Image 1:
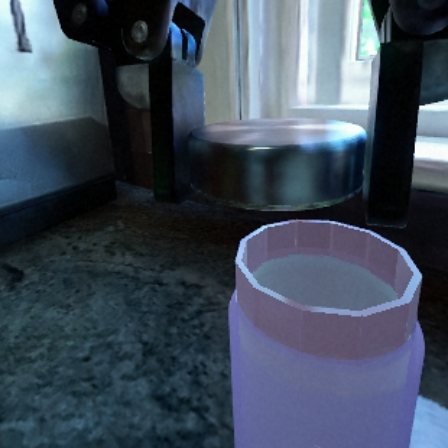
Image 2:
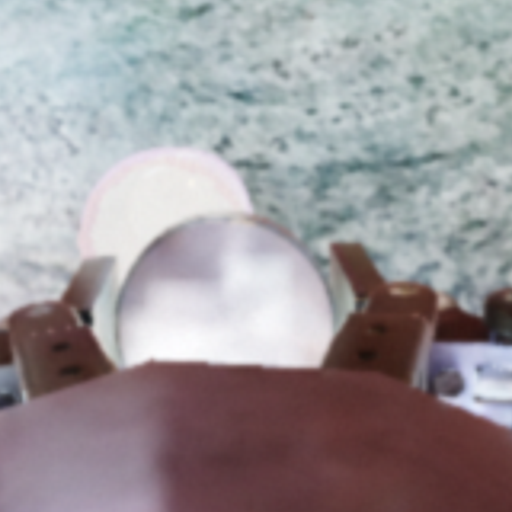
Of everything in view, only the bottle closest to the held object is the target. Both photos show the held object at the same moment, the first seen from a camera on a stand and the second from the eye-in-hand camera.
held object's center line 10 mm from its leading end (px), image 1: (272,142)

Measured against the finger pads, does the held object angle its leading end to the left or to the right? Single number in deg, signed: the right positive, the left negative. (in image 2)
0.8
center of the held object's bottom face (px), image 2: (226,315)

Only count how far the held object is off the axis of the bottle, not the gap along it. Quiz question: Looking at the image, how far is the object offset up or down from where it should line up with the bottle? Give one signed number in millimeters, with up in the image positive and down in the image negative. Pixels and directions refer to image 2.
-13.8 mm
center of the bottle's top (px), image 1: (320,255)
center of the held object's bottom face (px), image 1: (272,178)

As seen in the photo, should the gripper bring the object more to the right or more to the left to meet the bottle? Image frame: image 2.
It should bring it more to the left.

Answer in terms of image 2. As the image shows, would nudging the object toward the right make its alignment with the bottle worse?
Yes
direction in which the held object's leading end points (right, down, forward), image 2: [0.04, -0.21, 0.98]
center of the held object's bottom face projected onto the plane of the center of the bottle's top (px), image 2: (226,304)
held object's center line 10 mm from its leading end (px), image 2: (225,325)
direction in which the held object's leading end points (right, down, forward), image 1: [0.05, 0.96, 0.28]

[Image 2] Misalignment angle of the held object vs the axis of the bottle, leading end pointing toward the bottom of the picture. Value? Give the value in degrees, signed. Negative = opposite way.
-0.1
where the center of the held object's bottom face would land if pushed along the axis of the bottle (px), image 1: (272,221)
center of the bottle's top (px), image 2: (162,243)
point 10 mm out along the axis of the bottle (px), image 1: (322,214)
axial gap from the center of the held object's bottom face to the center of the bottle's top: 12.7 mm
